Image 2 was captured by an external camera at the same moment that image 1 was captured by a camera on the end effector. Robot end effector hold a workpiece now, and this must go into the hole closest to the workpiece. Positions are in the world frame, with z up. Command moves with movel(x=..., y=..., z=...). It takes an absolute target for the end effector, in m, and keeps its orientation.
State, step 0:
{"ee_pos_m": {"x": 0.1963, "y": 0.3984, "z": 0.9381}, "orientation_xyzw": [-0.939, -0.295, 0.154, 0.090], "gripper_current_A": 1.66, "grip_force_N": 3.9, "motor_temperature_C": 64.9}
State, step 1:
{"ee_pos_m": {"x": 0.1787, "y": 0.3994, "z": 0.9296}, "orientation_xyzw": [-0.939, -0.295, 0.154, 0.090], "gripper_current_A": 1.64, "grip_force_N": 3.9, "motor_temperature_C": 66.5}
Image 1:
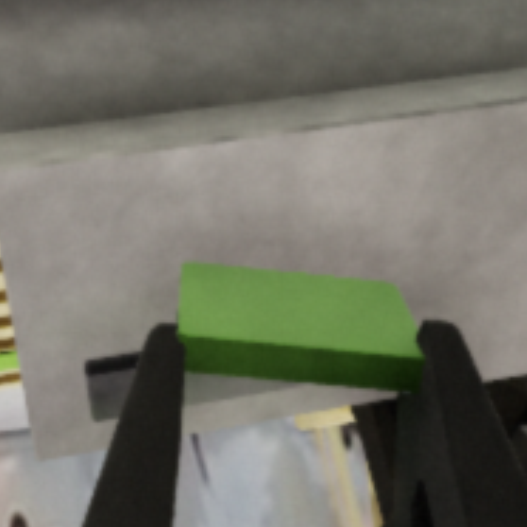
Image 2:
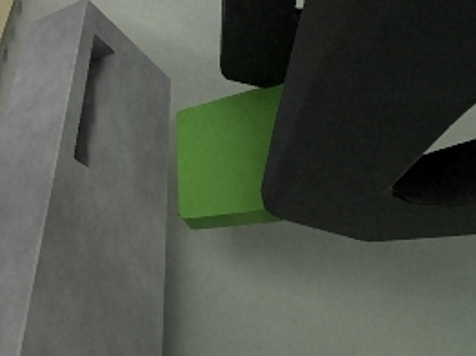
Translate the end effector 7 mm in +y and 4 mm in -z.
movel(x=0.1787, y=0.4064, z=0.9256)
